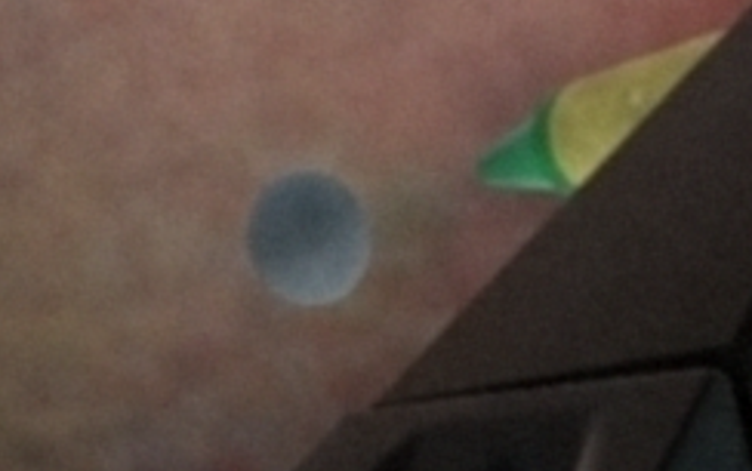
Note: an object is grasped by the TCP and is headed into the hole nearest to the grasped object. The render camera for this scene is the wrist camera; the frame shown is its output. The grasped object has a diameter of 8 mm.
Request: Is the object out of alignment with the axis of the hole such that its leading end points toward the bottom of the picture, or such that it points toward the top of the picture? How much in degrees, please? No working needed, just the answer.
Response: 0°
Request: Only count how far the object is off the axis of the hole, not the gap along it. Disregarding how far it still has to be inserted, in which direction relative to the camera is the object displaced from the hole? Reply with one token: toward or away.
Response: away
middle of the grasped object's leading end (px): (487,169)
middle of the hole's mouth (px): (310,237)
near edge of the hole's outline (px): (250,256)
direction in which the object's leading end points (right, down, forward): [-0.61, 0.18, 0.77]
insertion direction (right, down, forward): [-0.60, 0.19, 0.78]
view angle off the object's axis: 33°
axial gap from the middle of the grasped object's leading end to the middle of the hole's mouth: 3.6 mm
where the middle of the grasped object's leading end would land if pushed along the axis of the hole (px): (461,177)
